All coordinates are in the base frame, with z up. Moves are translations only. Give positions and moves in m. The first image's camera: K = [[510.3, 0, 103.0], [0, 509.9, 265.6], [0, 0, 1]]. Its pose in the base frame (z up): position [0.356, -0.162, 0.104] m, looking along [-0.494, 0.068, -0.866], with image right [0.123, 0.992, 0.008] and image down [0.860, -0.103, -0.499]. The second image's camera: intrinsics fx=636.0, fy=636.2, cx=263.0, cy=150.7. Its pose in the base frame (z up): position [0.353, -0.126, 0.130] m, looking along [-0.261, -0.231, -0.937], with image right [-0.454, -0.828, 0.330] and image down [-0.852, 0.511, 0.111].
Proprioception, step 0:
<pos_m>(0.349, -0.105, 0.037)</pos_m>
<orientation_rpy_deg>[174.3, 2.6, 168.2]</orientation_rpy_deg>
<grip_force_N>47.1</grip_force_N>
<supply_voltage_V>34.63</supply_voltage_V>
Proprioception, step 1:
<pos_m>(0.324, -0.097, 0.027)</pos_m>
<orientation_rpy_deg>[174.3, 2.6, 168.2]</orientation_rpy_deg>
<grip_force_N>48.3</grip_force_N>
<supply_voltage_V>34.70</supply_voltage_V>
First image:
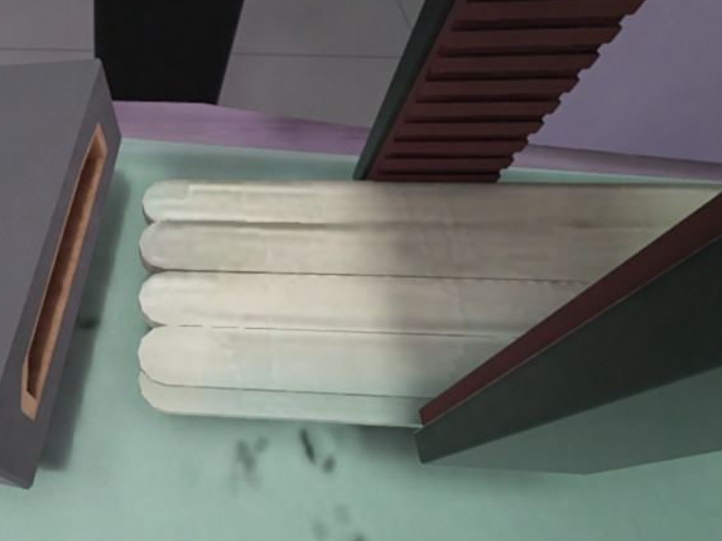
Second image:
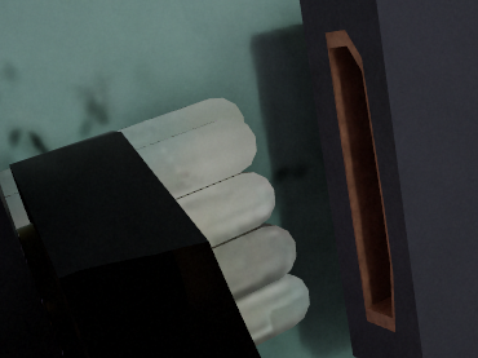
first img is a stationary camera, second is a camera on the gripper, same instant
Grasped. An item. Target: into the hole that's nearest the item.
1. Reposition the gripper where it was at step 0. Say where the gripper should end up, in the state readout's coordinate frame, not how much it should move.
(0.349, -0.105, 0.037)

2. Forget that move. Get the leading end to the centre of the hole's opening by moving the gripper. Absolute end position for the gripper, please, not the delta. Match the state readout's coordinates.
(0.323, -0.109, 0.040)
